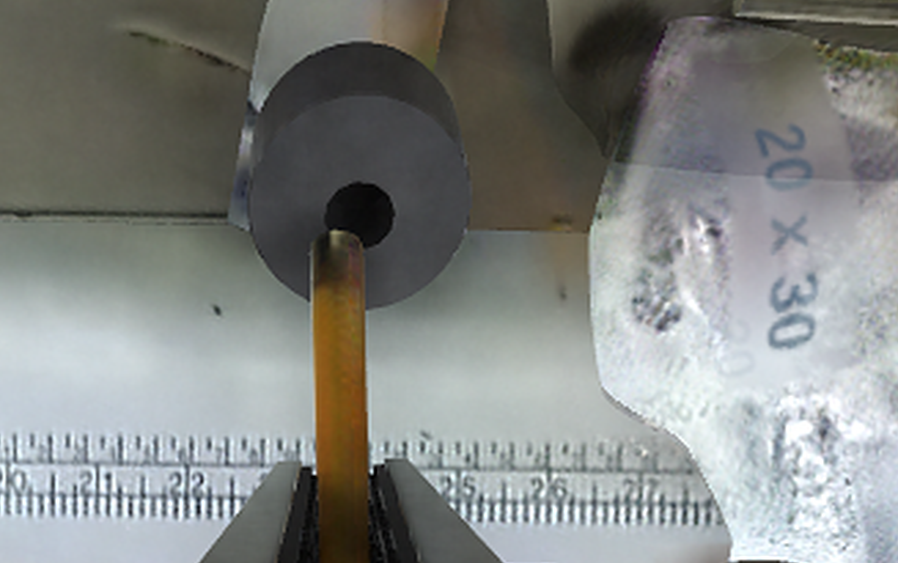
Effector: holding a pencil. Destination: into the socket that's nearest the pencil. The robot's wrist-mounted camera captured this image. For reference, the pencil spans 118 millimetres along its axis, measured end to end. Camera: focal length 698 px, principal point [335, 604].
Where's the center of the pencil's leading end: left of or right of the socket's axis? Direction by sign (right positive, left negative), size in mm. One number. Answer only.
-5.4
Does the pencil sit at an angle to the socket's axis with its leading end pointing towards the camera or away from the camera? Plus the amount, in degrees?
15° towards
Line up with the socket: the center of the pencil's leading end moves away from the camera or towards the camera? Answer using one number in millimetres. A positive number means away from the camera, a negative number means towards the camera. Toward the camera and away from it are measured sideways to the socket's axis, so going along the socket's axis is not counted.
-0.4
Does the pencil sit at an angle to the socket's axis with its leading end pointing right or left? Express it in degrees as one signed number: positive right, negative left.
1
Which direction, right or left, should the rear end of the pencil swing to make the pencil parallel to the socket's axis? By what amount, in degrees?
1° right
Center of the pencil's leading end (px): [336, 245]
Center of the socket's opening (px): [359, 217]
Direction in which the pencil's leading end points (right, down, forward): [-0.02, -0.97, 0.23]
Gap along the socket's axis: 8.7 mm
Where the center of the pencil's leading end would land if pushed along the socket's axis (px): [335, 221]
